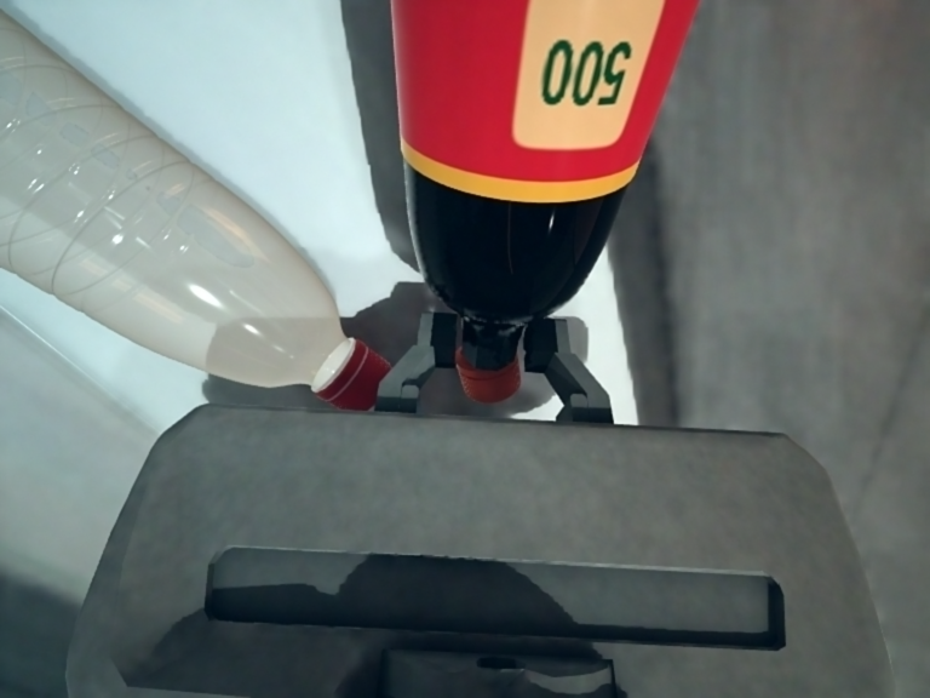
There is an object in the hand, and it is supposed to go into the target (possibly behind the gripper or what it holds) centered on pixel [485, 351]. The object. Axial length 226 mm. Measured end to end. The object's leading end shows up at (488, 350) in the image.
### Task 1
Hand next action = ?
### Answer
Swing the object's tail end 13 degrees left and 16 degrees away from the camera, pivoting on its leading end. Shift the object 1.5 mm left and 9.1 mm away from the camera. Then slide it straight in.
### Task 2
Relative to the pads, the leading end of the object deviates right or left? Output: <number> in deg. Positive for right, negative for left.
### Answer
0
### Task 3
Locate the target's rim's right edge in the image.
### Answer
(511, 345)
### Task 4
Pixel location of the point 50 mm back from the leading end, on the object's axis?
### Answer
(502, 253)
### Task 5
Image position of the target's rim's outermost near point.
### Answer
(488, 366)
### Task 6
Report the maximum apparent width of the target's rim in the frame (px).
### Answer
53 px
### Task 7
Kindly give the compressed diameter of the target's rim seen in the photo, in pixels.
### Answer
29 px
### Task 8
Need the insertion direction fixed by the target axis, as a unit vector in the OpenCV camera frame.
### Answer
[0.20, 0.82, 0.53]
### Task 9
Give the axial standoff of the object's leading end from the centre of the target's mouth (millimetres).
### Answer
6.2 mm
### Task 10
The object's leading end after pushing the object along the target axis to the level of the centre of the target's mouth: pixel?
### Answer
(490, 361)
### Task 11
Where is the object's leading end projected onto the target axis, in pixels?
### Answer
(483, 340)
